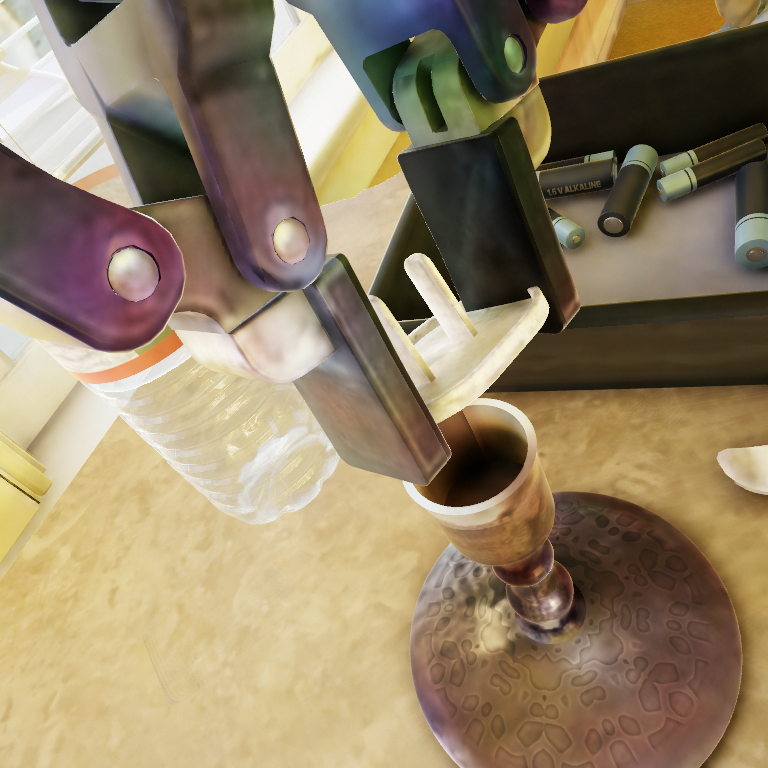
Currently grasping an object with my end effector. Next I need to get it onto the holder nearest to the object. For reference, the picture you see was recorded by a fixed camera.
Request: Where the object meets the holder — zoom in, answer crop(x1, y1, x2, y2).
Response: crop(290, 160, 740, 610)
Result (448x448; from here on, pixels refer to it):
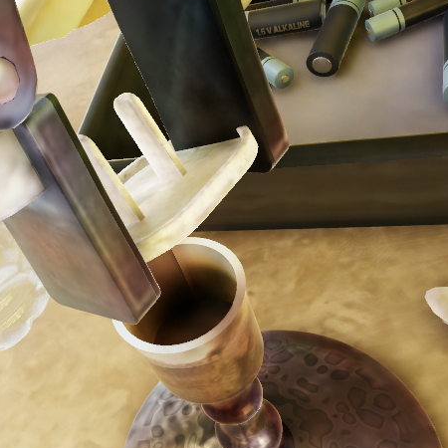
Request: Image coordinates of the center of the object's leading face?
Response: (157, 204)
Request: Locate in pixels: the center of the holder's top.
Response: (175, 291)
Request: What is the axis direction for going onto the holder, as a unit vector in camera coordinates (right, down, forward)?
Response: [0.38, 0.64, 0.66]
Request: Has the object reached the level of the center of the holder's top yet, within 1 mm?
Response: No
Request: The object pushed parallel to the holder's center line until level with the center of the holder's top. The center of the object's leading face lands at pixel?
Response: (202, 296)
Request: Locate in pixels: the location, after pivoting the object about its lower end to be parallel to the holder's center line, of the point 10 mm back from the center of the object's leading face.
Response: (138, 164)
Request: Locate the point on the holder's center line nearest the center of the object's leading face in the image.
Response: (127, 201)
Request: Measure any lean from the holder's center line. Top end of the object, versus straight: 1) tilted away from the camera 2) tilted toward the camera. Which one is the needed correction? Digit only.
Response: 2
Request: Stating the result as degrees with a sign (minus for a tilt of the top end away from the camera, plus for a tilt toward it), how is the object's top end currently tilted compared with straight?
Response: -23°
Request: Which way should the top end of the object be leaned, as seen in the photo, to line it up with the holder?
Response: Right
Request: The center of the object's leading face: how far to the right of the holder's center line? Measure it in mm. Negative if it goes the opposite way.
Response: 4
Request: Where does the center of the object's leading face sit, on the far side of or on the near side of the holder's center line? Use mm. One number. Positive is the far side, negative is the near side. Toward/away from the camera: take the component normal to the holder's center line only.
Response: -4
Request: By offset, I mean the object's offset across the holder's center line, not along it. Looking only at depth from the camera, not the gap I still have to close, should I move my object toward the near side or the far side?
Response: Toward the far side.
